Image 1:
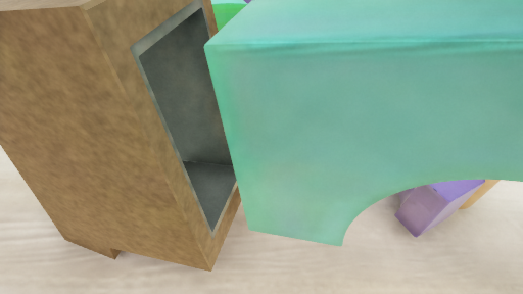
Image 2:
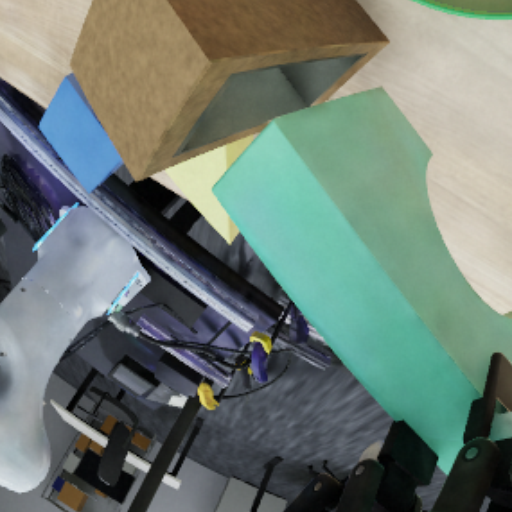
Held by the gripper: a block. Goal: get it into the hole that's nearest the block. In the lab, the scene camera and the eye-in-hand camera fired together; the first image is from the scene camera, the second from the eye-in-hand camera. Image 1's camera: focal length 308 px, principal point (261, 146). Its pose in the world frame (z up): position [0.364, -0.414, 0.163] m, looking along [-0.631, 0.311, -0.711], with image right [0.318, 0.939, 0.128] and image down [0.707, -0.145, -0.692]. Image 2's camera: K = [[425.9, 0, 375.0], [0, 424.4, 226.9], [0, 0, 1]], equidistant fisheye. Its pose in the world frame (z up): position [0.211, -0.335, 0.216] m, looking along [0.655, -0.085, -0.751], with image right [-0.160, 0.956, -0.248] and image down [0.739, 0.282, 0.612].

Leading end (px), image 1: (248, 126)
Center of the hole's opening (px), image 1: (207, 130)
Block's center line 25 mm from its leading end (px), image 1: (317, 131)
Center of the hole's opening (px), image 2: (281, 95)
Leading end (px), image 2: (305, 128)
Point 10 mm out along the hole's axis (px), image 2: (296, 115)
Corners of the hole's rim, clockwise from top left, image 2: (236, 75), (363, 55), (308, 107), (180, 152)
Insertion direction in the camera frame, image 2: [-0.59, -0.80, -0.09]
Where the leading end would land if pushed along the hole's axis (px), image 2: (280, 93)
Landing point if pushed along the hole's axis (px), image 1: (207, 123)

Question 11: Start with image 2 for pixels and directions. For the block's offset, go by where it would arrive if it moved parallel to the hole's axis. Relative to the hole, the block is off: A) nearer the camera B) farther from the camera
A

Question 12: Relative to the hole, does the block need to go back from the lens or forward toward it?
Back from the lens, 3 mm.

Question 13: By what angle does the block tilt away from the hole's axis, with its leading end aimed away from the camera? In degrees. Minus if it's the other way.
-1

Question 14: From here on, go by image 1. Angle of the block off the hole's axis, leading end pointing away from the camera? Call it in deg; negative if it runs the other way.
0
